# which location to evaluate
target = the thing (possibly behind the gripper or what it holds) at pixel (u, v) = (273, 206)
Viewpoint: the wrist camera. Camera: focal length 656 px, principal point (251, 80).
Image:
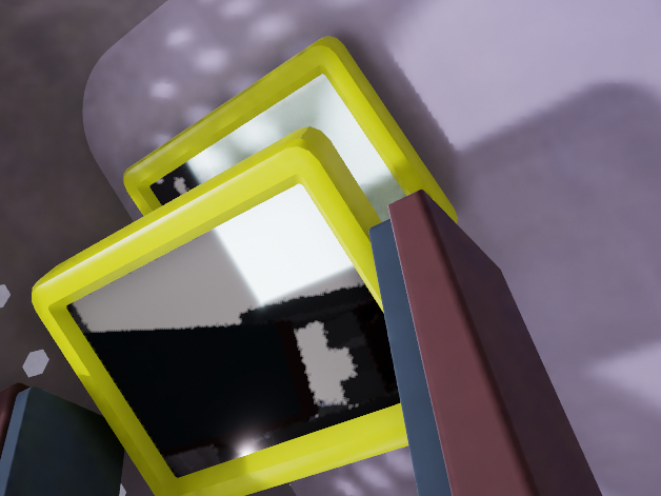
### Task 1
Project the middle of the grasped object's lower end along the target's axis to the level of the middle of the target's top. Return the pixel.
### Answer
(296, 237)

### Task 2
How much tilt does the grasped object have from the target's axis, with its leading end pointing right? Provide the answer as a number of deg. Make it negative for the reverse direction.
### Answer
-0.2

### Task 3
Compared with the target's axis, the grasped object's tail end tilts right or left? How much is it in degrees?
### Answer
right, 0.2°

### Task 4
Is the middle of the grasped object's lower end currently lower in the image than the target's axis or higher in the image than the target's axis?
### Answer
lower

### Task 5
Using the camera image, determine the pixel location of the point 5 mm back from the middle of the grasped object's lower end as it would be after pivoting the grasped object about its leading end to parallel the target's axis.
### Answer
(233, 342)

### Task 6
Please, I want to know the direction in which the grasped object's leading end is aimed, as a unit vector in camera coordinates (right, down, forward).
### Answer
[0.32, -0.22, 0.92]

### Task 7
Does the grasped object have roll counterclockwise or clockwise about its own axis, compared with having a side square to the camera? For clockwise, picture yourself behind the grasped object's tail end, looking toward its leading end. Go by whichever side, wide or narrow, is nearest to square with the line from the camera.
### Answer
clockwise

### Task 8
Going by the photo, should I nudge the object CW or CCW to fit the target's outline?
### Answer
Nudge it 2.1° CCW.

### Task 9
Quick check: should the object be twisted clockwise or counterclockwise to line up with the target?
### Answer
counterclockwise

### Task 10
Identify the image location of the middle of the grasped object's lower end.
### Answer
(246, 321)

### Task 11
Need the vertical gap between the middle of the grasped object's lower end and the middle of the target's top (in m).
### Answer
0.028 m

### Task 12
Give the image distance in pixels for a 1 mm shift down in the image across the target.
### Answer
5.0

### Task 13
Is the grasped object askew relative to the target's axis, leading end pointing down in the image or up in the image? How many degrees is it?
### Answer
up, 0.3°
